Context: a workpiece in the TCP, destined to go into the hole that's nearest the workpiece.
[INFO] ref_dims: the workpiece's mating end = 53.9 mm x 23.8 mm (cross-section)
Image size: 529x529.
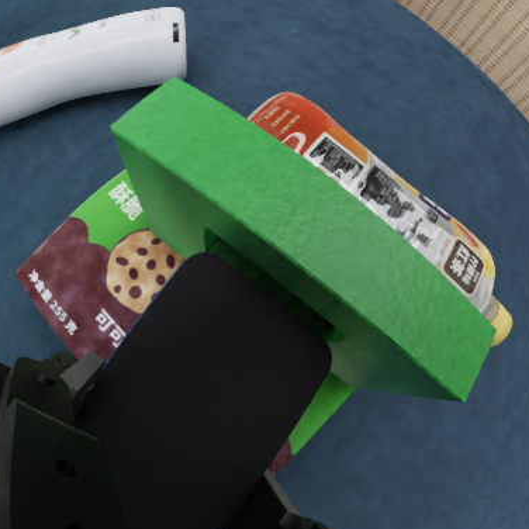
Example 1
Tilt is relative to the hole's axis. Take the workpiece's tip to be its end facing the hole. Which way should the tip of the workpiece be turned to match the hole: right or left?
Right
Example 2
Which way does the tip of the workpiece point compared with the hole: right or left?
Left
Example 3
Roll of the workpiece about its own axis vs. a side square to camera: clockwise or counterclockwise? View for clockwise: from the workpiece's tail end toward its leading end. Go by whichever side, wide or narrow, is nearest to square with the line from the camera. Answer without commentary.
Clockwise
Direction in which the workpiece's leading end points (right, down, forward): [0.55, -0.80, 0.24]
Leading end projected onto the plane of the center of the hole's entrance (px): (273, 289)
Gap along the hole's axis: 4.3 mm
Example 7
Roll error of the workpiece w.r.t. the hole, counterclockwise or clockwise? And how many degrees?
Clockwise, 13 deg
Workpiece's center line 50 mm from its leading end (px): (171, 435)
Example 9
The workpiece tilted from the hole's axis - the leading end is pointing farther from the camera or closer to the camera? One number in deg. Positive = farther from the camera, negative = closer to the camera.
1
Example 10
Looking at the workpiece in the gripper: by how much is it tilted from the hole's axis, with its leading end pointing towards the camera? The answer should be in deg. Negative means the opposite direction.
-1
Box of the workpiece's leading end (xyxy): [202, 246, 335, 342]
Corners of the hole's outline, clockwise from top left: (203, 224), (351, 339), (324, 344), (204, 251)
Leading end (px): (265, 299)
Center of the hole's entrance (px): (270, 290)
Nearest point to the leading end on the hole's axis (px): (262, 300)
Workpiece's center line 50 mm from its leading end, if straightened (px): (166, 430)
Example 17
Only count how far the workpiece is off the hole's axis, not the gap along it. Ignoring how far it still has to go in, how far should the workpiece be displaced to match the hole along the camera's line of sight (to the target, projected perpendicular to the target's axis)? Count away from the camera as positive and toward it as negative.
+3.4 mm
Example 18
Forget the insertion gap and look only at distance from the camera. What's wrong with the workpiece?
Too close to the camera.
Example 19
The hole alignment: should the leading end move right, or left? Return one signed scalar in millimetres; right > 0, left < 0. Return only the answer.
-0.4
